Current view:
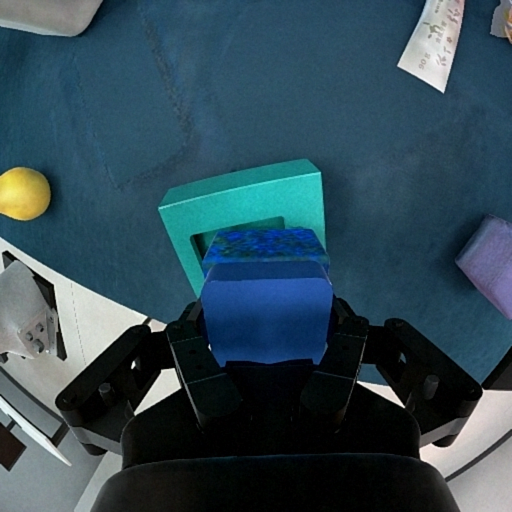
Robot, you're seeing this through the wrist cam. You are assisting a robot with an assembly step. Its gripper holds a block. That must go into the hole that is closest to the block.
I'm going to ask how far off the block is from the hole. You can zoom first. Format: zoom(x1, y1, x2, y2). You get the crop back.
zoom(130, 150, 380, 400)
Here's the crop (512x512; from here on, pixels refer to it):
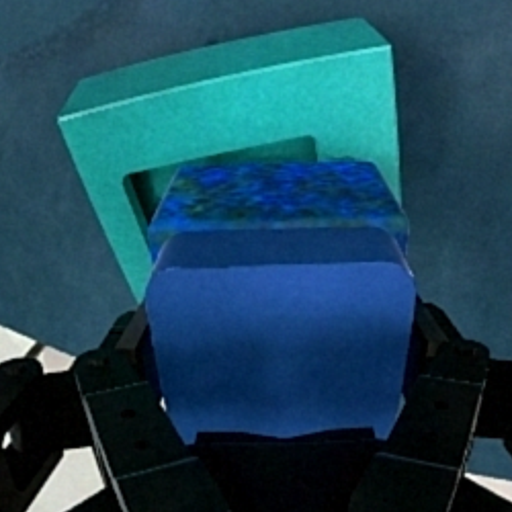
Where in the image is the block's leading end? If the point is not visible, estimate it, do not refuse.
[278, 254]
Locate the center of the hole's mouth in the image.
[237, 233]
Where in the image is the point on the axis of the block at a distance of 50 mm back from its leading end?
[281, 346]
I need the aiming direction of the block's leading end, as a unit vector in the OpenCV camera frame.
[0.02, -0.41, 0.91]
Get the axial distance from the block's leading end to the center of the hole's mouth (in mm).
11 mm
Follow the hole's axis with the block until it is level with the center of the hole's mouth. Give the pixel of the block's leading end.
[275, 233]
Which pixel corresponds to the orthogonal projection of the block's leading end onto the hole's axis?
[239, 254]
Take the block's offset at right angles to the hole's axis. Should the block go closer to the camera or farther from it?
Closer
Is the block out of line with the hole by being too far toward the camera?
No
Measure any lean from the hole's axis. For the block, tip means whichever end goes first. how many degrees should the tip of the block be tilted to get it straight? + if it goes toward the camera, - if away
+12.1°
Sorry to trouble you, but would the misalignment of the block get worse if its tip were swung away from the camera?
Yes
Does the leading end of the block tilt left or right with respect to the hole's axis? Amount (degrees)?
right, 4.4°
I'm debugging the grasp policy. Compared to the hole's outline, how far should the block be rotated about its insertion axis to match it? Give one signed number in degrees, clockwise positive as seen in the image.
-9.2°
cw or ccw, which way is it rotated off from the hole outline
cw
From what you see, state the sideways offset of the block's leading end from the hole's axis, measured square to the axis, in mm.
13 mm
